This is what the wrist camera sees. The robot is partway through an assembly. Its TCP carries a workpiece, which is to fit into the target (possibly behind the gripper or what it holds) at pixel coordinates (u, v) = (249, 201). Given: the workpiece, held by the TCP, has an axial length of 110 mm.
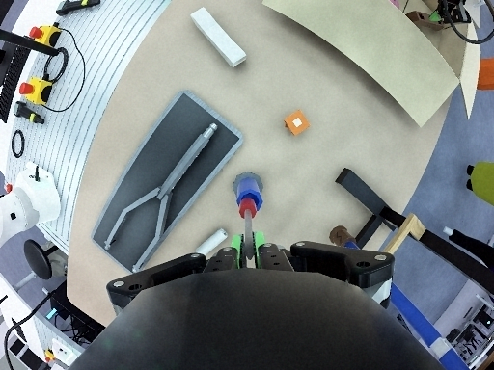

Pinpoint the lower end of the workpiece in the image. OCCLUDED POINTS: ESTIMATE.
(247, 205)
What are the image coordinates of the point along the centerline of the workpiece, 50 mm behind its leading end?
(248, 223)
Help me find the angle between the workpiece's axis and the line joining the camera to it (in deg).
20 degrees
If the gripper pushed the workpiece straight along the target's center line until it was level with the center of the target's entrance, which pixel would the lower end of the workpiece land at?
(247, 203)
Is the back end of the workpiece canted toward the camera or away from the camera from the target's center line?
away
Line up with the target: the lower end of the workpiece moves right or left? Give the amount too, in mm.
right, 3.1 mm
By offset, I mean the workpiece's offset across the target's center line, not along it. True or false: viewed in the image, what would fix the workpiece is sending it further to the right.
True
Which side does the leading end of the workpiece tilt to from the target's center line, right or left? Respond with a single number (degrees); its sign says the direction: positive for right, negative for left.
1
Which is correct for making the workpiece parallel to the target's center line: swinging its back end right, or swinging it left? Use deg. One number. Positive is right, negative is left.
1
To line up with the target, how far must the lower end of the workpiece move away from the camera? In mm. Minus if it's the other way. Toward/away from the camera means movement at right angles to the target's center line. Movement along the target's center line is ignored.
-1.5
